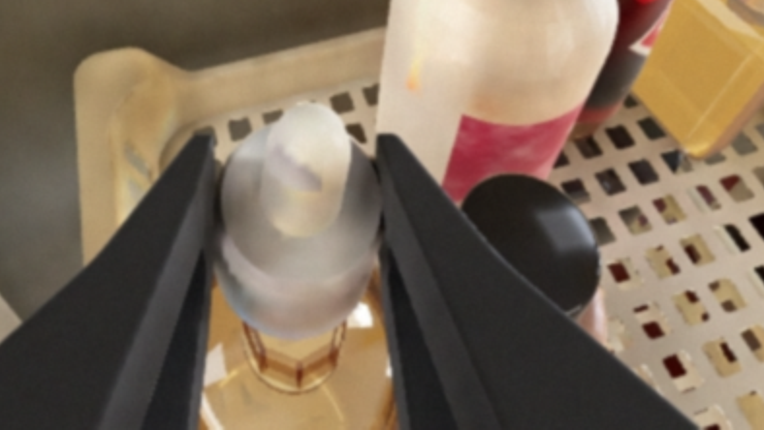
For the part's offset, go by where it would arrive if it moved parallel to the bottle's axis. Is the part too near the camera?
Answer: Yes
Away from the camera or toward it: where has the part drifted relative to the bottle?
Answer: Toward it
